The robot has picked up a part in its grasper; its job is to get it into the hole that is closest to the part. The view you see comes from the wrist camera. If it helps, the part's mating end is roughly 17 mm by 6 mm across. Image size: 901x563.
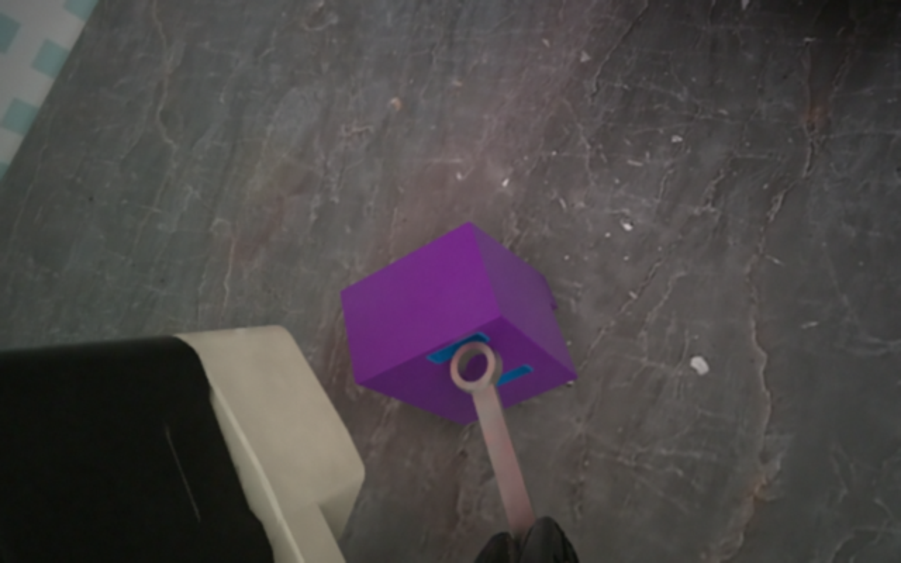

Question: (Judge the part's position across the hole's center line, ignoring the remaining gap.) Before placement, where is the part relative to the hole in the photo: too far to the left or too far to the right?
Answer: It's too far to the right.
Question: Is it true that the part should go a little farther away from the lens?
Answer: Yes
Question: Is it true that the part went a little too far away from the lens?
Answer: No
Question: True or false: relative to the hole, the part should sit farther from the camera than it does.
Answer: True
